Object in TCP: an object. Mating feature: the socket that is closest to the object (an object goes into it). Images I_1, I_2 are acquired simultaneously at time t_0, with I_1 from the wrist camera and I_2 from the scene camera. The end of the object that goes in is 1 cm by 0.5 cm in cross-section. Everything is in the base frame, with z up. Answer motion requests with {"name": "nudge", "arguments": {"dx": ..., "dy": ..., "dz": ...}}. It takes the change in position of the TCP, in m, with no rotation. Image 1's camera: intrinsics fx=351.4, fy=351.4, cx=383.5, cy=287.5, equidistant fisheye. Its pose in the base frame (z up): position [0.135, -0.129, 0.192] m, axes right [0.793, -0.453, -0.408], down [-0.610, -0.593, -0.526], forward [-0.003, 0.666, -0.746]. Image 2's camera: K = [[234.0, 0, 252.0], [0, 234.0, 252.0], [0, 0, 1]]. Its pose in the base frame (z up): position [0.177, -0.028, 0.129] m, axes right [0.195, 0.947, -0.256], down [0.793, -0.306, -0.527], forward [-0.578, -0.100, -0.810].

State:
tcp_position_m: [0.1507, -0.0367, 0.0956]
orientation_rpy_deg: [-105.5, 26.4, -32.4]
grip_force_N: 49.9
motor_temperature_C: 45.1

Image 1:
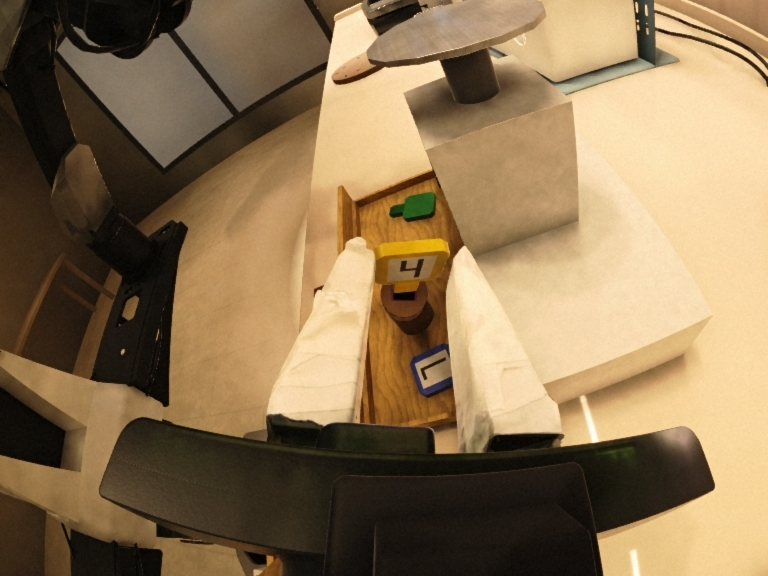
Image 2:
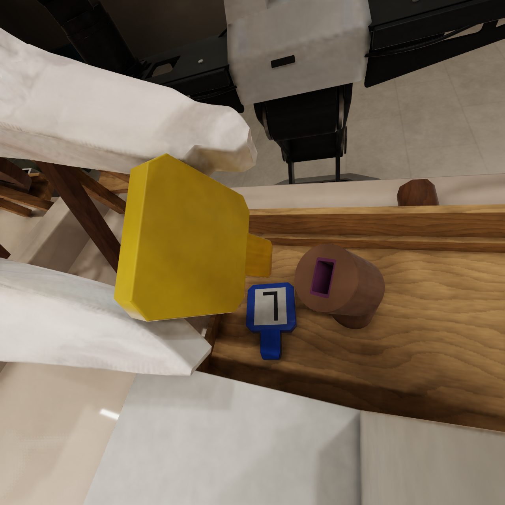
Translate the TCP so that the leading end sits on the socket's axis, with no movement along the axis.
{"name": "nudge", "arguments": {"dx": 0.0016, "dy": 0.0013, "dz": 0.0007}}

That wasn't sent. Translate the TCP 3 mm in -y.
{"name": "nudge", "arguments": {"dx": 0.0000, "dy": -0.0030, "dz": 0.0000}}
